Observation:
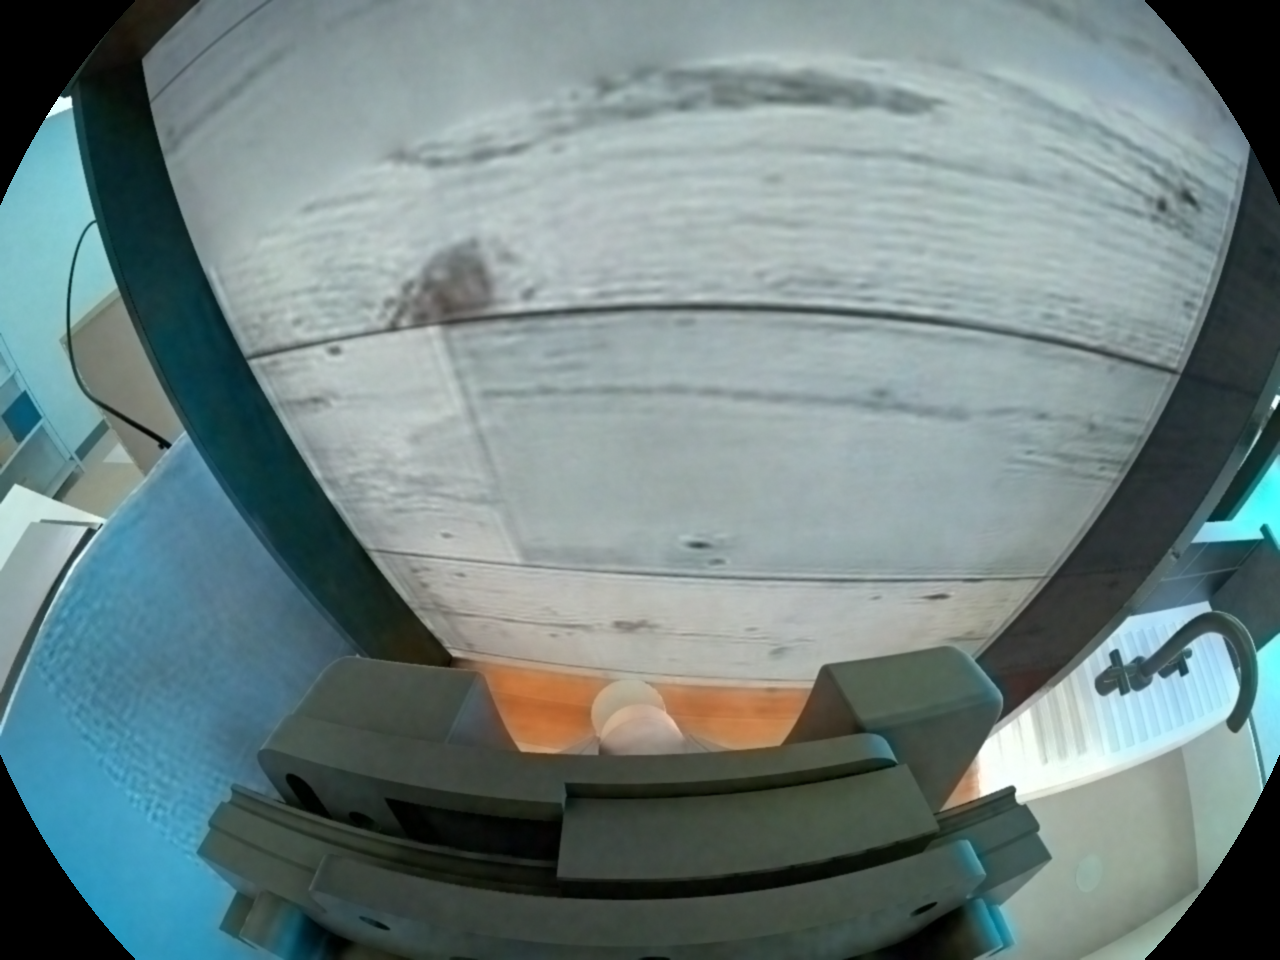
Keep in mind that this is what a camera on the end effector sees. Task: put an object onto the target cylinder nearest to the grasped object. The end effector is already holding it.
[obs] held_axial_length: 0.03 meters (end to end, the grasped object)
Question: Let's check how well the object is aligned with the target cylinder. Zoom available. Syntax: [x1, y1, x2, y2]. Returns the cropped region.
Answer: [510, 620, 780, 890]
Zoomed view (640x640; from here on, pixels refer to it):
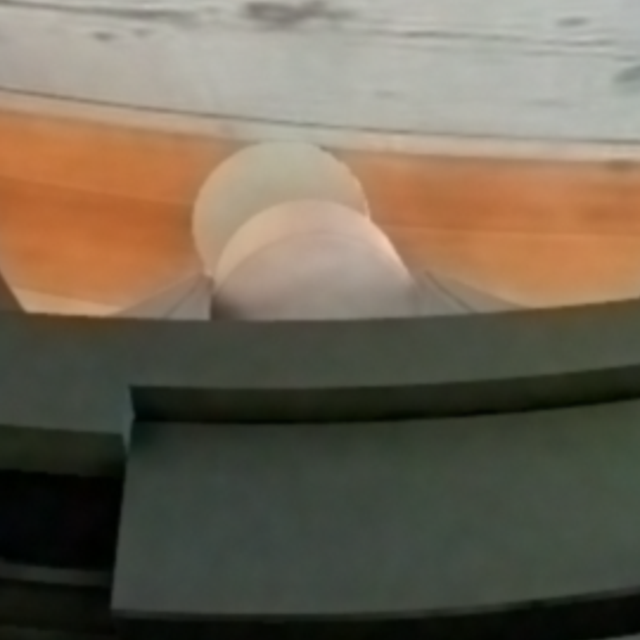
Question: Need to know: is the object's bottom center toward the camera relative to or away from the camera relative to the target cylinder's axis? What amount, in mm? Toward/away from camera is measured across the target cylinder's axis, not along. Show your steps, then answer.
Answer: Bottom at (308, 288), target cylinder at (279, 218)
Gap along the axis ≈ 9.3 mm
Pushed straight on, it lands at (313, 301)
Its miss has a component of 89.5 px toward the camera
Scale that way ≈ 5.65 px/mm
Offset = 89.5 / 5.65 = 15.8 mm
Answer: toward, 15.8 mm
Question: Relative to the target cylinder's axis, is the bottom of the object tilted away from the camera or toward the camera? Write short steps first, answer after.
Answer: Bottom at (308, 288)
10 mm back along its center line: (311, 302)
If it were straight, that would be at (302, 272)
The difference has a component of 29.7 px toward the camera
At about 6.38 px/mm, that's 29.7 / 6.38 = 4.7 mm
Its upper end leans asin(4.7 / 10) = 28° that way, so its bottom points away from the camera
Answer: away
